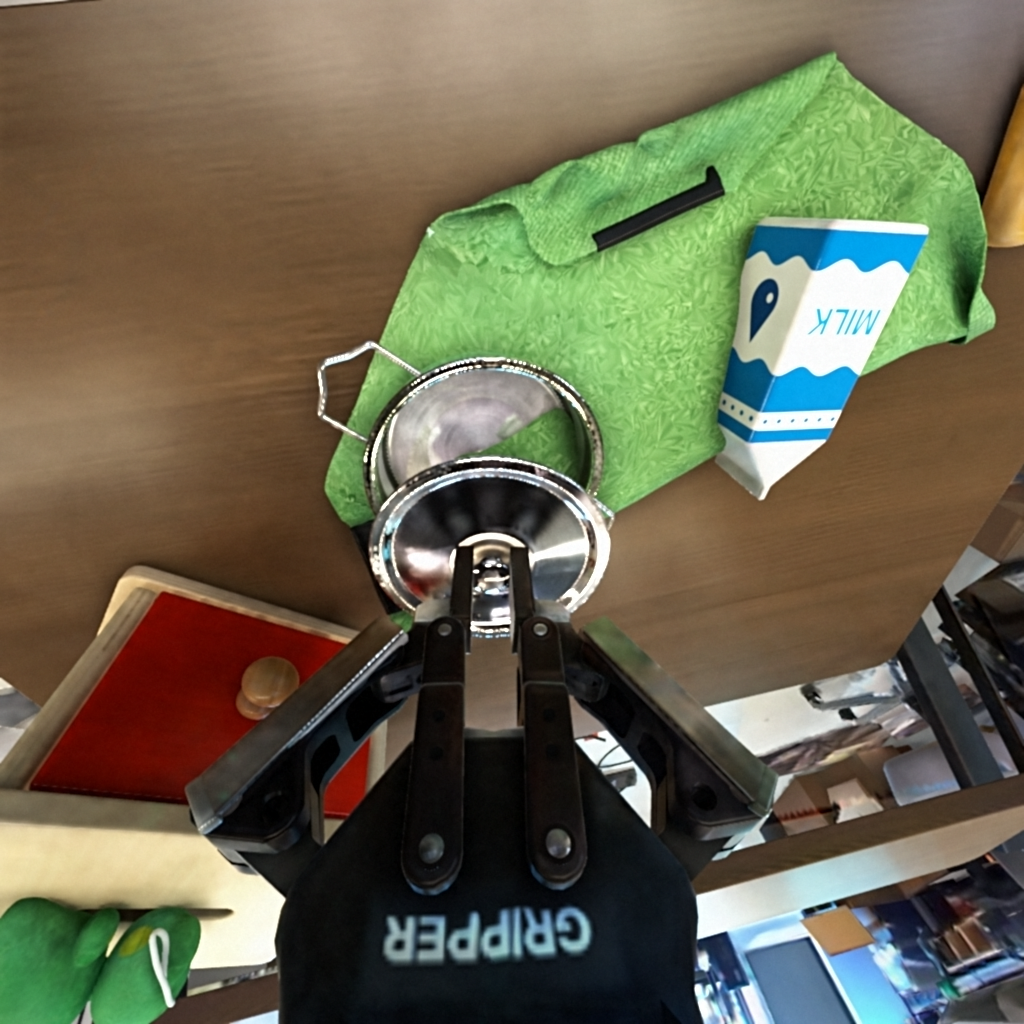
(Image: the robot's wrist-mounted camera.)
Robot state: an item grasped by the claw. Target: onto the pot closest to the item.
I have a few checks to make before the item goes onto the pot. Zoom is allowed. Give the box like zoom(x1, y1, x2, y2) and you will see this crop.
zoom(130, 180, 720, 770)
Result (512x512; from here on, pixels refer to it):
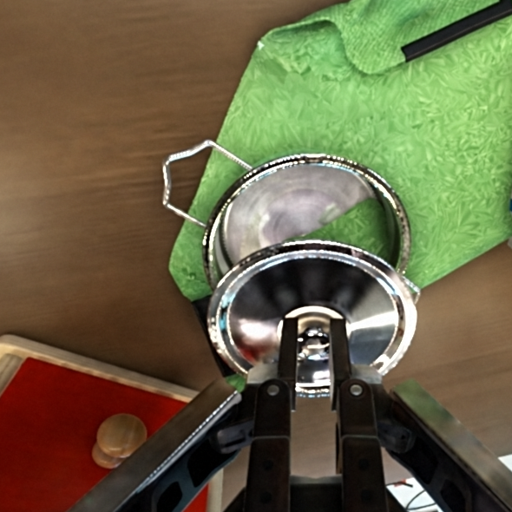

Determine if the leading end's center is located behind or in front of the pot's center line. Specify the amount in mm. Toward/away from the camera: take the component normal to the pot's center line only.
behind, 29.4 mm

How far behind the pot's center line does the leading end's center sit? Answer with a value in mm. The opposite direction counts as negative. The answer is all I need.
29.4

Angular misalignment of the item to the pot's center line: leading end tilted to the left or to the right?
right

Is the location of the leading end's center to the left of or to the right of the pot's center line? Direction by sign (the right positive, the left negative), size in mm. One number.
-6.4

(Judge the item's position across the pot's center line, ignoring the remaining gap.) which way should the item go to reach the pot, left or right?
right

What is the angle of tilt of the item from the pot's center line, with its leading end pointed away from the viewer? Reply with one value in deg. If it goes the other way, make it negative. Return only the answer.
-1
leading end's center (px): (313, 327)
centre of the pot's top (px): (311, 260)
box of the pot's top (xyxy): [201, 153, 412, 338]
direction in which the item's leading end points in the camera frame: [-0.04, -0.60, 0.80]
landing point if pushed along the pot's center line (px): (310, 311)
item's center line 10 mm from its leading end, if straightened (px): (316, 341)
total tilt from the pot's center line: 8 deg
